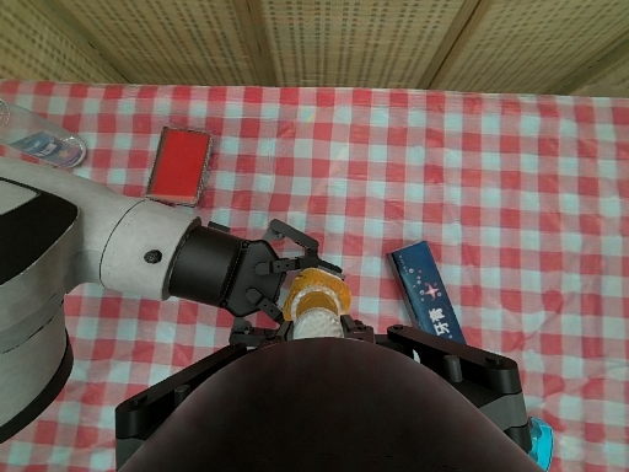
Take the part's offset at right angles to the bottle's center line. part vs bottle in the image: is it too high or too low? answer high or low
low

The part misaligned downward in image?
Yes
